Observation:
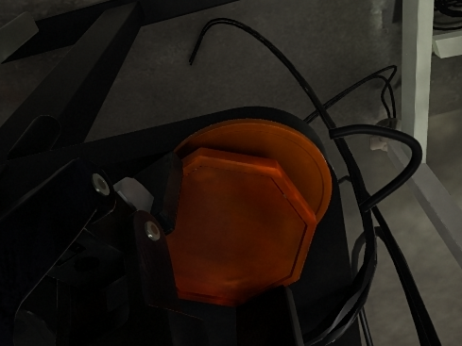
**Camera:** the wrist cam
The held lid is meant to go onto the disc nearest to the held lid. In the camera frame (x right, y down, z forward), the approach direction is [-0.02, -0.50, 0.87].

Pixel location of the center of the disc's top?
[244, 197]
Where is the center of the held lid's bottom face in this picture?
[222, 227]
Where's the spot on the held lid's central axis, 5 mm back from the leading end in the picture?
[222, 235]
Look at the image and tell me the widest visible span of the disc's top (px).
175
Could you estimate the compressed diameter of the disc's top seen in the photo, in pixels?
132
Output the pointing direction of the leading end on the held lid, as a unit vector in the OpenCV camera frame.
[0.03, -0.39, 0.92]
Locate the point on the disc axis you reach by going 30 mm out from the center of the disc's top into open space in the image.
[251, 261]
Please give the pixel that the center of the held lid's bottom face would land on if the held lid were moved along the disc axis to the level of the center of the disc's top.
[222, 211]
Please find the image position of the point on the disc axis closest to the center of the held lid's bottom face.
[246, 212]
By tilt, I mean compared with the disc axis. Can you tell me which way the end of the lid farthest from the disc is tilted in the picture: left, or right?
Left
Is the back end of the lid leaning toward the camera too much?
Yes
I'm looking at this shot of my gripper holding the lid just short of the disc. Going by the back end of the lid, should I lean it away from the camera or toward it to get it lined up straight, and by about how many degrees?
Away from the camera, 7°
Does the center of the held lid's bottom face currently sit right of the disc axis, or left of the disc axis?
left
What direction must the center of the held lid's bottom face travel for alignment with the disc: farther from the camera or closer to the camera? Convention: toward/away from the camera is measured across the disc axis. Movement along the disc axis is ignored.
closer
